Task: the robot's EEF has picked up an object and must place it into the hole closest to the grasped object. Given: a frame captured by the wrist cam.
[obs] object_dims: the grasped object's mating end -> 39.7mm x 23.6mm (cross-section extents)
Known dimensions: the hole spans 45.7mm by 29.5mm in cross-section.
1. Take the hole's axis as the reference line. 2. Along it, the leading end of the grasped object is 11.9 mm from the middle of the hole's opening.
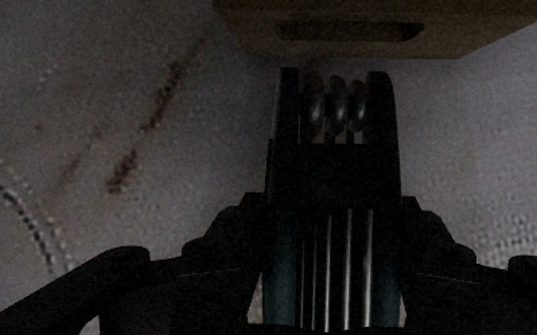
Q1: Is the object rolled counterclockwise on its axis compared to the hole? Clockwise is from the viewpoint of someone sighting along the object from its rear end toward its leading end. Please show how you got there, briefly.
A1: Across its leading end, its midline runs from [279, 67] to [385, 72]
Matched to the hole, that would run from [279, 68] to [387, 71]
So it's rolled about 8° clockwise
Final answer: No
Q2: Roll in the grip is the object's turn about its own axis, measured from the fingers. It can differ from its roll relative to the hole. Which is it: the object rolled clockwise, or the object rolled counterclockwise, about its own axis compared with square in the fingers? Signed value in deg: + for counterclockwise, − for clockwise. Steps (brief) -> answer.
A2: Across its leading end, its midline runs from [279, 67] to [385, 72]
Square in the fingers, that would run from [279, 68] to [387, 70]
So it's rolled about 12° clockwise
Final answer: -12
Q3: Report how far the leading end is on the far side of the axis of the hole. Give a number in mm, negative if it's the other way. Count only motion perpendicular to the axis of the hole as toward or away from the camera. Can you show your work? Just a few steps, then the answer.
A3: Leading end at [333, 69], hole at [347, 32]
Gap along the axis ≈ 11.9 mm
Pushed straight in, it lands at [333, 32]
Its miss has a component of 0.2 px to the far side
Scale that way ≈ 0.69 px/mm
Offset = 0.2 / 0.69 = 0.3 mm
Final answer: 0.3
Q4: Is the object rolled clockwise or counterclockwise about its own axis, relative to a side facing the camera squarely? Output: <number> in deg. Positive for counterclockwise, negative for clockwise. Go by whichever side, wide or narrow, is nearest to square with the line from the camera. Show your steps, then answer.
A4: Across its leading end, its midline runs from [279, 67] to [385, 72]
Square to the camera, that would run from [279, 68] to [387, 70]
So it's rolled about 12° clockwise
Final answer: -12
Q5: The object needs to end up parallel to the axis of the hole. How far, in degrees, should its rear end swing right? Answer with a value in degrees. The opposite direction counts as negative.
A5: 1
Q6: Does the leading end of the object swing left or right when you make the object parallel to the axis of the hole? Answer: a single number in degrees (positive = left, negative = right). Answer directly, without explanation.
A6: 1
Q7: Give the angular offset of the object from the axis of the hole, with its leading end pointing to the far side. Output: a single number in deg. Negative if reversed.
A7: 1
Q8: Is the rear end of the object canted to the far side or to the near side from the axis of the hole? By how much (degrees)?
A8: 1 deg to the near side
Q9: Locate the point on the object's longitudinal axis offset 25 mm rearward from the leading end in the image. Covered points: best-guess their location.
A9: [332, 148]
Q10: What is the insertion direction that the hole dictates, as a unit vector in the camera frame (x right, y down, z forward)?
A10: [0.01, -1.00, 0.02]
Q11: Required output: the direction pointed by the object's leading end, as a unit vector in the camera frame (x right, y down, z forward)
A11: [0.02, -1.00, 0.03]
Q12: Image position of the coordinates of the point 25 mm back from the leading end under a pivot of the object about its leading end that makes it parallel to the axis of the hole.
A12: [332, 148]
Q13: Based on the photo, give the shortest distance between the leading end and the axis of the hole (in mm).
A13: 4.4
